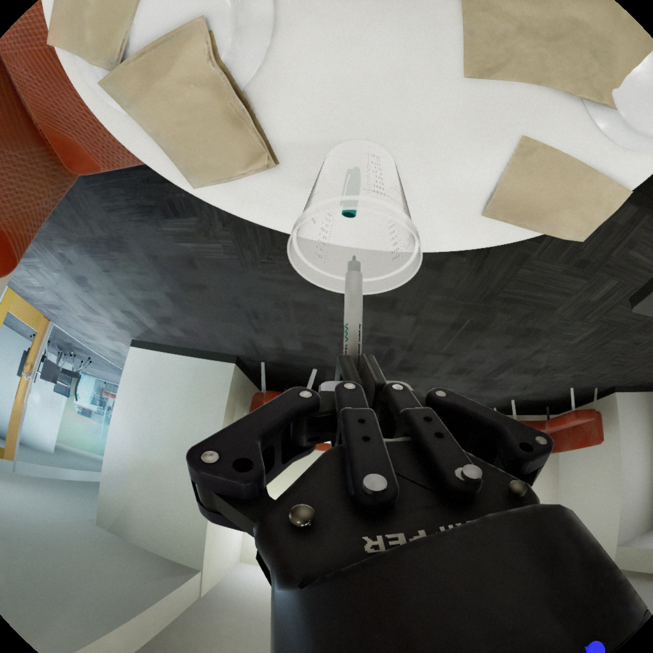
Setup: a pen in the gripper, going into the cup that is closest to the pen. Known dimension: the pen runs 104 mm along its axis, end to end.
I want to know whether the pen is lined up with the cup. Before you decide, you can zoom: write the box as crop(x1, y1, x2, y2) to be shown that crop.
crop(250, 120, 510, 380)
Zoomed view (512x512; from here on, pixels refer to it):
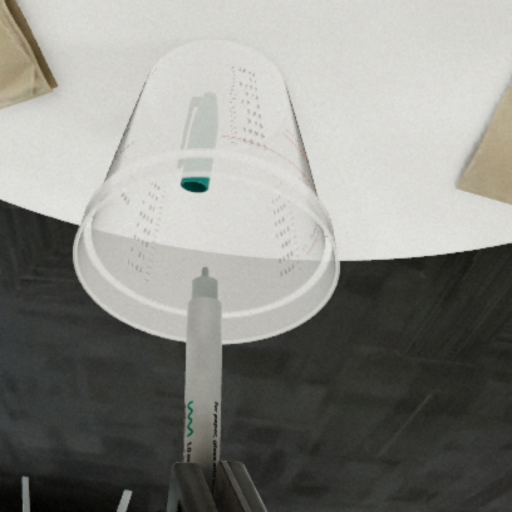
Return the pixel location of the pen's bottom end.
[205, 267]
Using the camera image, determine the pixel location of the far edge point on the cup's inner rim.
[200, 342]
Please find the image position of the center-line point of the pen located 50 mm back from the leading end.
[202, 403]
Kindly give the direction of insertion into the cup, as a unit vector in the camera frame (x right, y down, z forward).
[0.10, -0.90, 0.43]
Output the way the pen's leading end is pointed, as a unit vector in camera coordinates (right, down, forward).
[0.05, -0.94, 0.33]
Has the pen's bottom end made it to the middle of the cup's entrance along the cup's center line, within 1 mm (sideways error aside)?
yes
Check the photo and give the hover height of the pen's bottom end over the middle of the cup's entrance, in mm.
0.4 mm
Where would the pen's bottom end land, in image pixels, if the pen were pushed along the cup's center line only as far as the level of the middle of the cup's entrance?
[205, 266]
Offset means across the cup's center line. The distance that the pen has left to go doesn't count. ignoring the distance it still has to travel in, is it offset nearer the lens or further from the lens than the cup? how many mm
nearer the lens, 4.2 mm
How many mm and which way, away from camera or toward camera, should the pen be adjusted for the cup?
4.2 mm away from the camera.
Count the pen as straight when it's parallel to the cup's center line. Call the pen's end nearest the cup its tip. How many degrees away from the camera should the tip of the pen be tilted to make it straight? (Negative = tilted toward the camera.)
6°
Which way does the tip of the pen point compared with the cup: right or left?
Left
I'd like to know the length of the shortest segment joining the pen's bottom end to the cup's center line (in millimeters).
4.2 mm
